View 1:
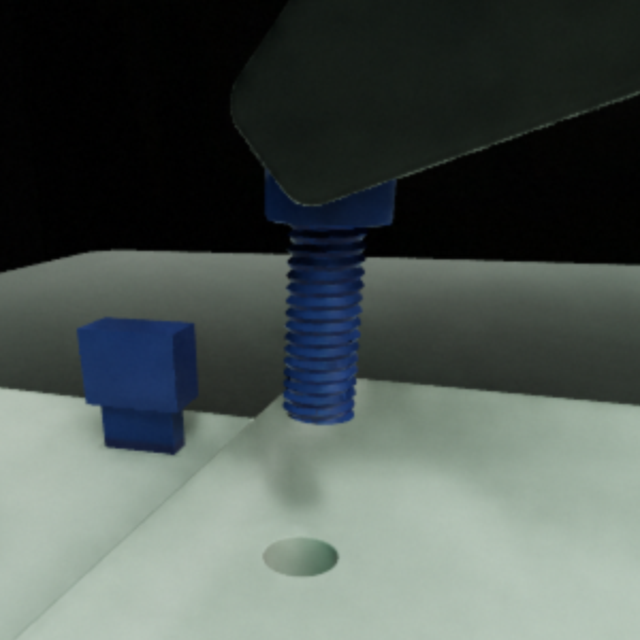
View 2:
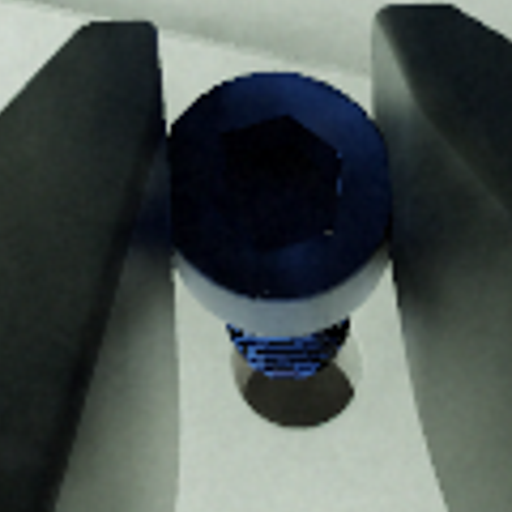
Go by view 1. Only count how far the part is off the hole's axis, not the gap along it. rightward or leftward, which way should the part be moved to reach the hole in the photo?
leftward
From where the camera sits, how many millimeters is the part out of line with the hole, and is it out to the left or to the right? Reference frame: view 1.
1.7 mm, to the right
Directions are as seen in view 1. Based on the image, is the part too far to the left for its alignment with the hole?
No
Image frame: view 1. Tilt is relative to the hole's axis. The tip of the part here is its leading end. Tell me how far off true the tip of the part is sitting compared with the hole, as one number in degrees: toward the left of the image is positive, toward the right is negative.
1.6°
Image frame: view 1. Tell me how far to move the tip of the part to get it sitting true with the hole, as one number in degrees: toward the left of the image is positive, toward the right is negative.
-1.6°
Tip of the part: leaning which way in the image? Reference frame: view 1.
Left
